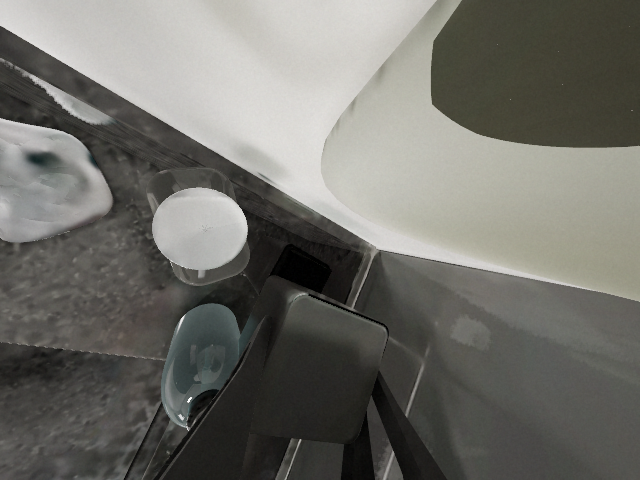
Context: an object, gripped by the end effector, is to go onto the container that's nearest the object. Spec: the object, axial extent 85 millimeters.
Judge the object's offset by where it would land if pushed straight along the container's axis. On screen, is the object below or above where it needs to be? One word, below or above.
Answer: below
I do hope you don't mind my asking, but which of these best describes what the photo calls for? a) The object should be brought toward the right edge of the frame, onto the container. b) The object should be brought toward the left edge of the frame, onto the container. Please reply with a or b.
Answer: a
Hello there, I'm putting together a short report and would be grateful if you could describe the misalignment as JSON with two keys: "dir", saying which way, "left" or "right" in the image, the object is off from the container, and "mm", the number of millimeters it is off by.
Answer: {"dir": "left", "mm": 27}
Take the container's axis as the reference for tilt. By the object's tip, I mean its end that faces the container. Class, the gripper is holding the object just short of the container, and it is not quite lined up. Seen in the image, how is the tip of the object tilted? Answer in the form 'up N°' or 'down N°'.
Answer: down 9°
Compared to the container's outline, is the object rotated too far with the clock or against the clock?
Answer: against
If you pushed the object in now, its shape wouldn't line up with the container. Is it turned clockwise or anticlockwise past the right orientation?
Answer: It's turned anticlockwise past it.
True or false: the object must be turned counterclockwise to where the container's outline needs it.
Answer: False
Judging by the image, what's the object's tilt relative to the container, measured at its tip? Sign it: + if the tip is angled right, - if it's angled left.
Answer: 6°
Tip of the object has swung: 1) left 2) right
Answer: 2
